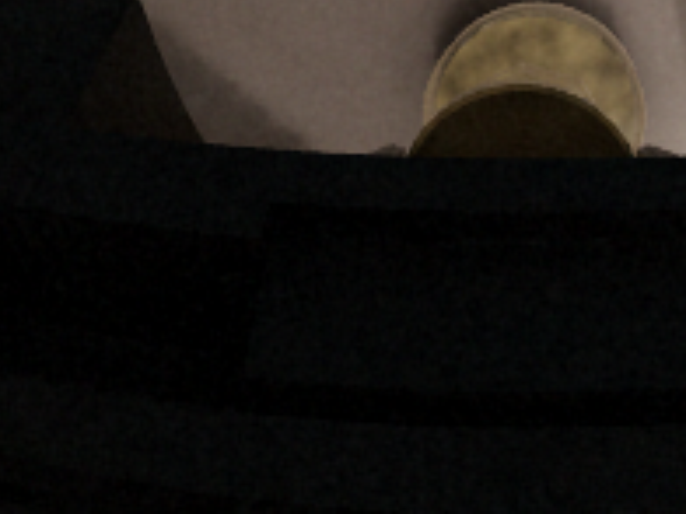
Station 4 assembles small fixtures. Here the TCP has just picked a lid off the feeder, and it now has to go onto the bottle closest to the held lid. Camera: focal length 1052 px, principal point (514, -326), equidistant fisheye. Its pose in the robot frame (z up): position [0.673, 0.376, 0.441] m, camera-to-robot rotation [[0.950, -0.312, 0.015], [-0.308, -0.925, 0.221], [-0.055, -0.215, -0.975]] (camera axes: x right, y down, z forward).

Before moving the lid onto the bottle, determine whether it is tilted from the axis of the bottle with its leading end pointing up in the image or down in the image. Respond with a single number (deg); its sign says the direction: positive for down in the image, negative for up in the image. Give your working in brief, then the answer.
Leading end at (519, 190)
10 mm back along its center line: (520, 203)
If it were straight, that would be at (516, 208)
The difference has a component of 4.9 px up in the image
At about 6.18 px/mm, that's 4.9 / 6.18 = 0.8 mm
Its back end leans asin(0.8 / 10) = 5° that way, so its leading end points down in the image
=> 5
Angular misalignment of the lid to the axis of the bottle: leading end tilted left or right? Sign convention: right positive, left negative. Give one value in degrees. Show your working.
Leading end at (519, 190)
10 mm back along its center line: (520, 203)
If it were straight, that would be at (516, 208)
The difference has a component of 4.5 px right
At about 6.72 px/mm, that's 4.5 / 6.72 = 0.7 mm
Its back end leans asin(0.7 / 10) = 4° that way, so its leading end points left
=> -4
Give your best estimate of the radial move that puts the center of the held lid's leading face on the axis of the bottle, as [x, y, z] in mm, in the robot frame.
[-0.1, -0.5, 0.0]
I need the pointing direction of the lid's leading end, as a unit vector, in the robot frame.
[-0.09, -0.05, -0.99]
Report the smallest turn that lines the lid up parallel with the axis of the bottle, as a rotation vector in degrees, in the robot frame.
[3, -5, 0]
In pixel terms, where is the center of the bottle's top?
(529, 144)
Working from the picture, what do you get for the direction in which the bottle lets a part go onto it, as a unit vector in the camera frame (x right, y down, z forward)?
[0.06, 0.21, 0.98]
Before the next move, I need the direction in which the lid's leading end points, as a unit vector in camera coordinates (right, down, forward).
[-0.01, 0.29, 0.96]
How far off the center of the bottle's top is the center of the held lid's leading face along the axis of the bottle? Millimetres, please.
Can't tell exactly from nearly end-on: about 29 to 51 mm. A side view would settle it.
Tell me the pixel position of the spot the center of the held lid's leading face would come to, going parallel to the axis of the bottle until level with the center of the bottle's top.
(528, 142)
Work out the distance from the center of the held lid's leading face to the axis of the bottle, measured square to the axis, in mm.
0.5 mm
